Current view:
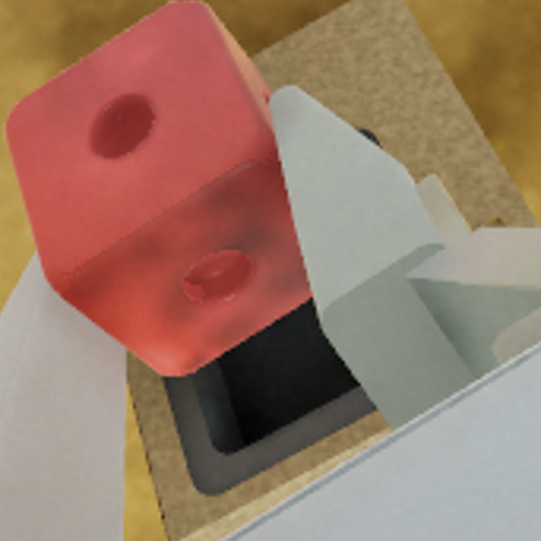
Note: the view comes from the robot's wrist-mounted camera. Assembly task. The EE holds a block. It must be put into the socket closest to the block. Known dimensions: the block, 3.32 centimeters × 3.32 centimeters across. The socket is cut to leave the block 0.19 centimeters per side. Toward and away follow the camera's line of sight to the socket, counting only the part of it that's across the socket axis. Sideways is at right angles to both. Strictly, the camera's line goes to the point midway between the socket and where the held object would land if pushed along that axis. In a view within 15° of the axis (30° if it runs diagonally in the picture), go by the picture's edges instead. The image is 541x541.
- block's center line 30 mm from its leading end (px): (132, 137)
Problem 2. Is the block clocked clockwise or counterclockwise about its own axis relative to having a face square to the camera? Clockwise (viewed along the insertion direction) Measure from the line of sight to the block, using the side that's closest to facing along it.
clockwise
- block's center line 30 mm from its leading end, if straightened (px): (137, 134)
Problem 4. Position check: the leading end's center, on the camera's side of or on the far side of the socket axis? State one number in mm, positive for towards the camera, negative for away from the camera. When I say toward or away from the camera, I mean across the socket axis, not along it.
-4.3
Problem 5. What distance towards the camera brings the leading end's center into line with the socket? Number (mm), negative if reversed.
4.3
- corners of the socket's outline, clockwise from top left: (156, 262), (352, 152), (444, 339), (217, 462)
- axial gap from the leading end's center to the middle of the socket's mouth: 13.4 mm
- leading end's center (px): (235, 242)
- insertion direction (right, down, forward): [0.40, 0.58, 0.71]
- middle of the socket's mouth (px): (289, 298)
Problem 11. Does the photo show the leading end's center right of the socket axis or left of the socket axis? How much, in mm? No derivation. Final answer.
left, 0.4 mm
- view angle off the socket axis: 35.1°
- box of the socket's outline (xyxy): [156, 152, 444, 462]
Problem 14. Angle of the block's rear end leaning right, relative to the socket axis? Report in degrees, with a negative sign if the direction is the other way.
-1.3
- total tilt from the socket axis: 1.4°
